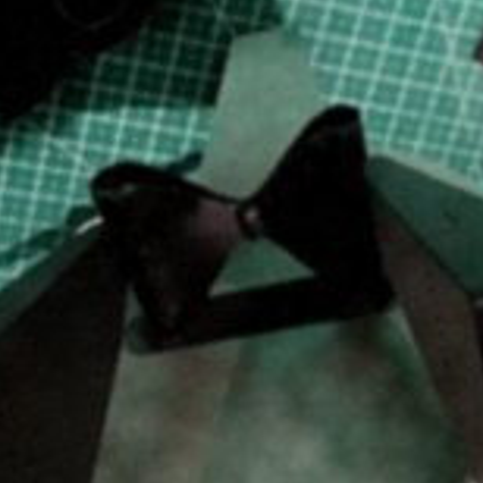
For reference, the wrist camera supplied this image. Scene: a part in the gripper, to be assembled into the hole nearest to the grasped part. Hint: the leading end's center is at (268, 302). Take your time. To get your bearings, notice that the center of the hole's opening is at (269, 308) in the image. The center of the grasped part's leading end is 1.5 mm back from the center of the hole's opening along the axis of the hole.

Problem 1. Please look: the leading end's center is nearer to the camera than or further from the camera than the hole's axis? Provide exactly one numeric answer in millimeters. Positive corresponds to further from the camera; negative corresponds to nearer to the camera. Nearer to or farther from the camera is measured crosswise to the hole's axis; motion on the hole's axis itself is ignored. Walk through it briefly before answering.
Leading end at (268, 302), hole at (269, 308)
Gap along the axis ≈ 1.5 mm
Pushed straight in, it lands at (269, 308)
Its miss has a component of 0.3 px nearer to the camera
Scale that way ≈ 3.98 px/mm
Offset = 0.3 / 3.98 = 0.1 mm
Final answer: -0.1

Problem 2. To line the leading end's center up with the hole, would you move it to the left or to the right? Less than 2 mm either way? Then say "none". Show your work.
Leading end at (268, 302), hole at (269, 308)
Gap along the axis ≈ 1.5 mm
Pushed straight in, it lands at (269, 308)
Its miss has a component of 0.2 px to the left
Scale that way ≈ 5.52 px/mm
Offset = 0.2 / 5.52 = 0.0 mm
Final answer: none

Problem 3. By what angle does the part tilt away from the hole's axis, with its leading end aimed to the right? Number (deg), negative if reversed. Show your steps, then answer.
Leading end at (268, 302)
30 mm back along its center line: (230, 164)
If it were straight, that would be at (235, 168)
The difference has a component of 3.4 px to the left
At about 5.86 px/mm, that's 3.4 / 5.86 = 0.6 mm
Its rear end leans asin(0.6 / 30) = 1° that way, so its leading end points to the right
Final answer: 1

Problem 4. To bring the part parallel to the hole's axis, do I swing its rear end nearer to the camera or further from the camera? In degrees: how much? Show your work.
If it were straight, the part would be seen about 48° from end-on
It's seen about 50° from end-on
Its rear end leans 50 - 48 = 2° further from the camera, so its leading end points nearer to the camera
Final answer: nearer, 2 degrees

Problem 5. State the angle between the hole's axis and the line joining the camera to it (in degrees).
47 degrees

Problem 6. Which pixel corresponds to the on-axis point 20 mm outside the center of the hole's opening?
(248, 221)

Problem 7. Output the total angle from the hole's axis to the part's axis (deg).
3 degrees
